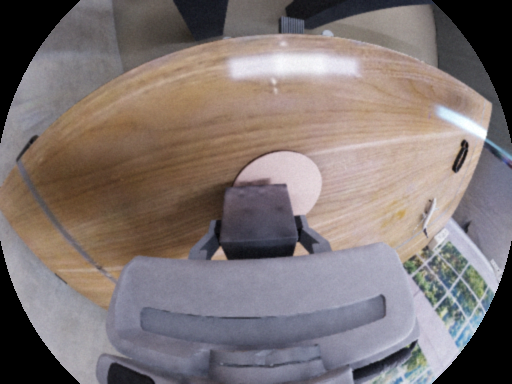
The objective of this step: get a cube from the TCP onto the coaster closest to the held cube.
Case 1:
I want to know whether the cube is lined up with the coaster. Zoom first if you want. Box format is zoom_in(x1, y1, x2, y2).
zoom_in(130, 70, 350, 290)
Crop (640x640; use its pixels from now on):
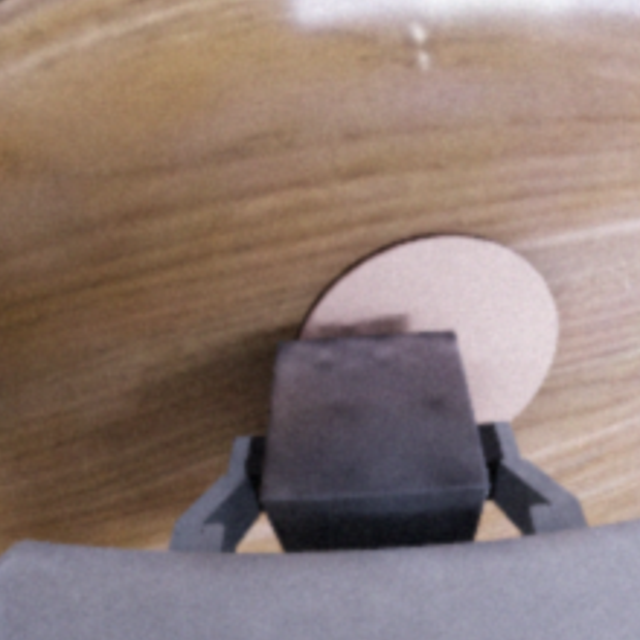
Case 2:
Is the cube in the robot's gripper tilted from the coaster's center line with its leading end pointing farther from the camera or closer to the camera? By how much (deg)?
closer, 5°
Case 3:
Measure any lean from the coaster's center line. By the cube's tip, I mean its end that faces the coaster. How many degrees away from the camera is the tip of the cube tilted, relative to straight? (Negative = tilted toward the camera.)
-5°
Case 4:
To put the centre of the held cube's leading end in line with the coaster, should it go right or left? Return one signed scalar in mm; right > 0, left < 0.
23.1
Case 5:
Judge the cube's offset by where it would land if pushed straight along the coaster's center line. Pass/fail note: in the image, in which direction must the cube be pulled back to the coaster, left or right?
Right
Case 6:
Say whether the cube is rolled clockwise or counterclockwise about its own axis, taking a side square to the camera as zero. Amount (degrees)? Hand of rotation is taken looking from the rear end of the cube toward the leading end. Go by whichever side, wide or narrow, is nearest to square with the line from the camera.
counterclockwise, 1°
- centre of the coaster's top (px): [433, 368]
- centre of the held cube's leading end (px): [370, 395]
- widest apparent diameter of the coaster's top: 280 px
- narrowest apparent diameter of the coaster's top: 214 px
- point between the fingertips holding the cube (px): [372, 441]
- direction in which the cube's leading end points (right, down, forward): [-0.04, -0.70, 0.71]
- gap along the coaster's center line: 8.4 mm
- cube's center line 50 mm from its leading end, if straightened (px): [409, 516]
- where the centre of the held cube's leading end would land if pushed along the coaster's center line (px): [365, 380]
